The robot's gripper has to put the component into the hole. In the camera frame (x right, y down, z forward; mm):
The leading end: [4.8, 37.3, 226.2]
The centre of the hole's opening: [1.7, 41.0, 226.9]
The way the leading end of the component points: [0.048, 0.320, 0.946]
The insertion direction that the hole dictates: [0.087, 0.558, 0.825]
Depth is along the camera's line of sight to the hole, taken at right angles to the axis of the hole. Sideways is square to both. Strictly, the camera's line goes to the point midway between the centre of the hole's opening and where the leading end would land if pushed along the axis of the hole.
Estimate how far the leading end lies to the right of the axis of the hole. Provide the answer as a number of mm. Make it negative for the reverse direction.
3.7
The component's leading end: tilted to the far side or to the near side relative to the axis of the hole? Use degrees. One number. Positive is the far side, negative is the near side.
16
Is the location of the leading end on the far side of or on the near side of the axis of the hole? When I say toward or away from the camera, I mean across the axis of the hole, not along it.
far side
